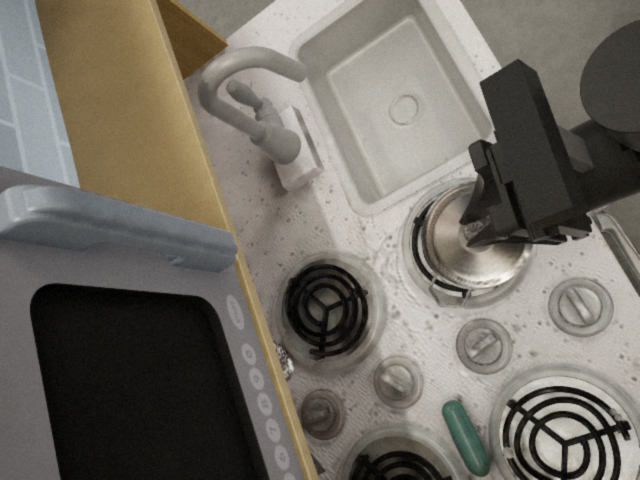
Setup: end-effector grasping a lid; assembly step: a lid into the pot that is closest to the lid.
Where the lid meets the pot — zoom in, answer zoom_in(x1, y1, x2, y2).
zoom_in(370, 130, 570, 330)
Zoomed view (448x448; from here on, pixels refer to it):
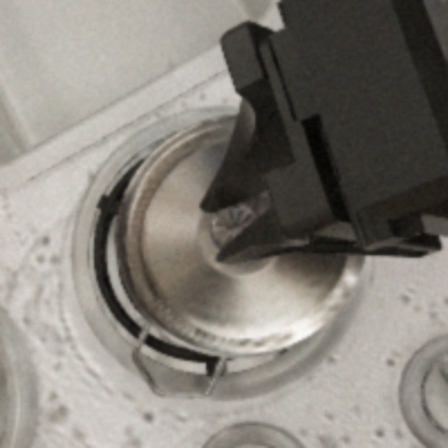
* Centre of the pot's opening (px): [235, 233]
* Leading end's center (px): [242, 236]
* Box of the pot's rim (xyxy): [119, 117, 362, 352]
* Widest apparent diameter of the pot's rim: 244 px
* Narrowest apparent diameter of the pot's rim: 232 px
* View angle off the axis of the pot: 15°
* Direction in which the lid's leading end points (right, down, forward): [0.42, 0.19, 0.89]
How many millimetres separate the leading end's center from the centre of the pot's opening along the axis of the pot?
Hard to tell when looking along the axis: about 0 to 45 mm. A side view would help.
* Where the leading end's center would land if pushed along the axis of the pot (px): [245, 239]
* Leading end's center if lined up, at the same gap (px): [232, 231]
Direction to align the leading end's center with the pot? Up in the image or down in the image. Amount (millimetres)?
2.7 mm up
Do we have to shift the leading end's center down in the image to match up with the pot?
No
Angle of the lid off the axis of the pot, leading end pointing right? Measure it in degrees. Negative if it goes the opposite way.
-2
